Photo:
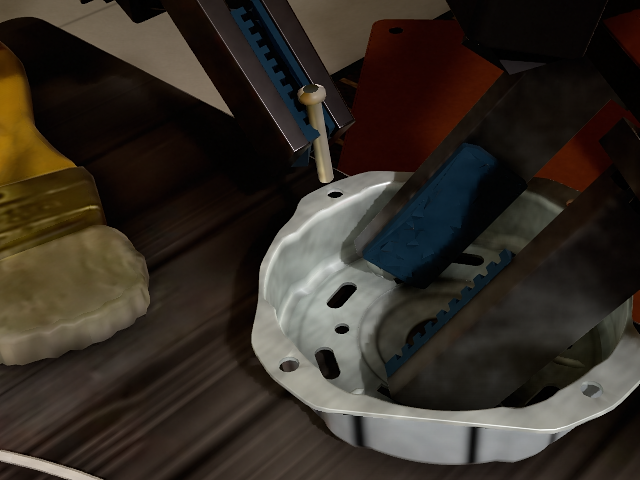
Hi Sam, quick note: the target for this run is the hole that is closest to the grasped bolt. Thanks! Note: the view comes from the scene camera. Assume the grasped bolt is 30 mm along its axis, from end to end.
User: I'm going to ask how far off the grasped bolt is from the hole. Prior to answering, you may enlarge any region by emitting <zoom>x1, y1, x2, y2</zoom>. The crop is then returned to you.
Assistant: <zoom>270, 60, 410, 200</zoom>
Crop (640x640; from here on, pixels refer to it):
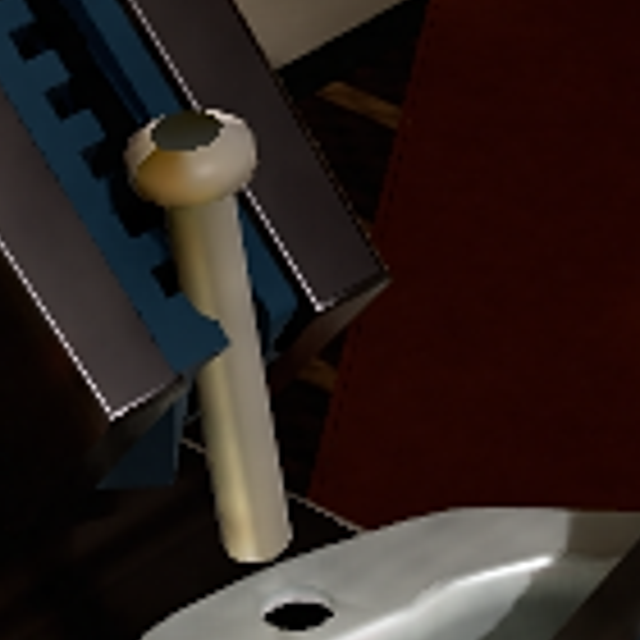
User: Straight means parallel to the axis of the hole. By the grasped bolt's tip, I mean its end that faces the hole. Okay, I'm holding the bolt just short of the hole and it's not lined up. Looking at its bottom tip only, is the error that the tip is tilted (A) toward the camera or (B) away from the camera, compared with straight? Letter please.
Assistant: B
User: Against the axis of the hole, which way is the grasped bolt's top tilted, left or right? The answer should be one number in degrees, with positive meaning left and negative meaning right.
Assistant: 4
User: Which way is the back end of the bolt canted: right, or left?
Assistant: It's canted left.
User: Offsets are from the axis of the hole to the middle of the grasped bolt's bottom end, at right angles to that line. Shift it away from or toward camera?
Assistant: Toward
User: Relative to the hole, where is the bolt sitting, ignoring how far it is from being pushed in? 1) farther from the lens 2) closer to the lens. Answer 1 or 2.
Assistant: 1
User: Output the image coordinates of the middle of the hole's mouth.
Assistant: (297, 608)
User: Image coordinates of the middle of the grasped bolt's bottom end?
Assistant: (258, 547)
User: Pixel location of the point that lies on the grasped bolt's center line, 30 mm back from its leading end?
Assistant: (186, 134)
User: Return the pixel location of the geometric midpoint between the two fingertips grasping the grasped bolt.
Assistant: (189, 397)
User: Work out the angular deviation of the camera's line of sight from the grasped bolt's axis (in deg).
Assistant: 52 degrees
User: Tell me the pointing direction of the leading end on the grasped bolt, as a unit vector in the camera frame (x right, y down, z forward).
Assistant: [0.14, 0.73, 0.67]
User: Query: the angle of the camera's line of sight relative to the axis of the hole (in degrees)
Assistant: 54 degrees
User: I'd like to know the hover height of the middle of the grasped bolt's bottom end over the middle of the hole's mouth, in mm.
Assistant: 2.9 mm
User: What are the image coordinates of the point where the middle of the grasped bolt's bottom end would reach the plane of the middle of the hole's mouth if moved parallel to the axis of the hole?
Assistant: (261, 586)
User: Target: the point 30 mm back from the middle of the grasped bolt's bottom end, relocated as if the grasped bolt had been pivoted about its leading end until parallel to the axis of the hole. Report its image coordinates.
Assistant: (226, 115)
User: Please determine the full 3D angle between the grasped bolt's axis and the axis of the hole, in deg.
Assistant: 5 degrees
